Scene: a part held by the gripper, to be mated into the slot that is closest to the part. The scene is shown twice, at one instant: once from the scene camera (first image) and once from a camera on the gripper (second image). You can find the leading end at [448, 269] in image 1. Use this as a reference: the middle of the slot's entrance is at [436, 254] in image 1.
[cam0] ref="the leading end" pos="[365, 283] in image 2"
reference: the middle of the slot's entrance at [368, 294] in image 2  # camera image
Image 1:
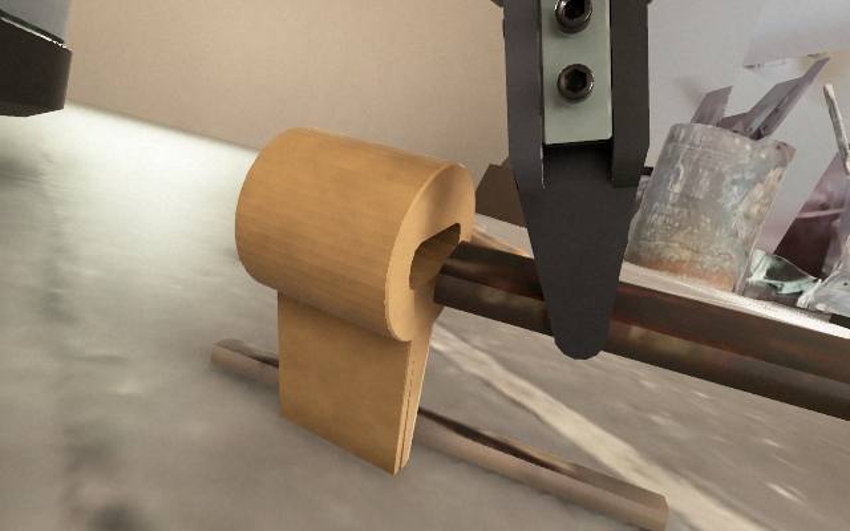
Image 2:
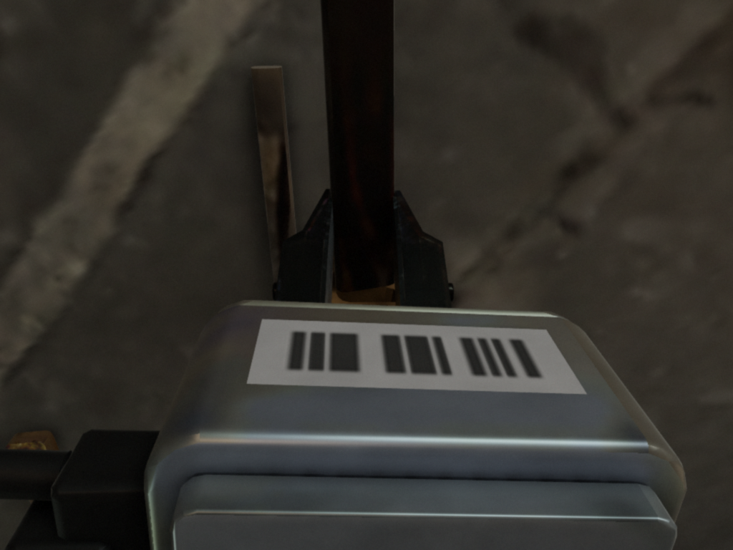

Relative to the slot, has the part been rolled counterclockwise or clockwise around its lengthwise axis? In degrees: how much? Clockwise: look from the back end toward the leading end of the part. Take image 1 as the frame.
Counterclockwise, 1°

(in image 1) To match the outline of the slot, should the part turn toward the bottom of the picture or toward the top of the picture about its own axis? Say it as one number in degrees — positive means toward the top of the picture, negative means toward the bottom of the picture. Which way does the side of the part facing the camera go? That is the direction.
1

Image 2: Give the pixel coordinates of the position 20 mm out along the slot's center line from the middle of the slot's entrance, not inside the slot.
[378, 239]

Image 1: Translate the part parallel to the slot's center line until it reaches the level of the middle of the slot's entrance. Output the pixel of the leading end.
[436, 265]

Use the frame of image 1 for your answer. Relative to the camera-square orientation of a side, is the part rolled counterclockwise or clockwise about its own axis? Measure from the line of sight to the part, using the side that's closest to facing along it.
Counterclockwise

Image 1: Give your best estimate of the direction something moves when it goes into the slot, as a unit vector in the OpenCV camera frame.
[-0.88, -0.30, 0.38]

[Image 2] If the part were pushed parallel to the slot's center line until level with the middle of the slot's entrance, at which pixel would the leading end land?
[364, 290]

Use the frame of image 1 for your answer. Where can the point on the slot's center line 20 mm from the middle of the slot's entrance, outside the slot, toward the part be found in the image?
[532, 286]

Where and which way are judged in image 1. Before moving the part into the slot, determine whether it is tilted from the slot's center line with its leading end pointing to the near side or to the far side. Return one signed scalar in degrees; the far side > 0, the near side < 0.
-10

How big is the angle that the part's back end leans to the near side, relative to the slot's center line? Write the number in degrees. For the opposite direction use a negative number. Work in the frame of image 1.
-10

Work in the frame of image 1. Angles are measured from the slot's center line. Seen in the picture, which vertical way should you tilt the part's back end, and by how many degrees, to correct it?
Down, 3°

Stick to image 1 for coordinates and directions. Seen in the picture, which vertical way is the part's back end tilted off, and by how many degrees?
Up, 3°

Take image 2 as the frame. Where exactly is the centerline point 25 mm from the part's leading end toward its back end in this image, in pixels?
[363, 213]

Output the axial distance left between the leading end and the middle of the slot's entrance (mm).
3 mm

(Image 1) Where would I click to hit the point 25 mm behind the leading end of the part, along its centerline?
[573, 303]

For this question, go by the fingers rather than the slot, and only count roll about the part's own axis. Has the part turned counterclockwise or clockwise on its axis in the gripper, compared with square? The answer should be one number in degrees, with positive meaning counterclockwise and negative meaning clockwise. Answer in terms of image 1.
17

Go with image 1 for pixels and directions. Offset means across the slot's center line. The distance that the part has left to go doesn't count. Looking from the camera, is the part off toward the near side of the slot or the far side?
Far side

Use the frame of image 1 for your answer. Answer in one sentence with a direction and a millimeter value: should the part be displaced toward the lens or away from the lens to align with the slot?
It should be displaced 2 mm toward the lens.

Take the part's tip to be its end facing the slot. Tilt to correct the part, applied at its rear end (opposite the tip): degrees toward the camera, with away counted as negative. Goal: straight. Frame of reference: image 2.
-3°

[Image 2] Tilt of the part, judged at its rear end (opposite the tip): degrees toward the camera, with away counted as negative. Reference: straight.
3°

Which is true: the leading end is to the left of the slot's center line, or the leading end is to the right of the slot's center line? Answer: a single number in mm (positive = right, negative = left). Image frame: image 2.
-2

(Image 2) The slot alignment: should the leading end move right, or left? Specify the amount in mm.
Right, 2 mm
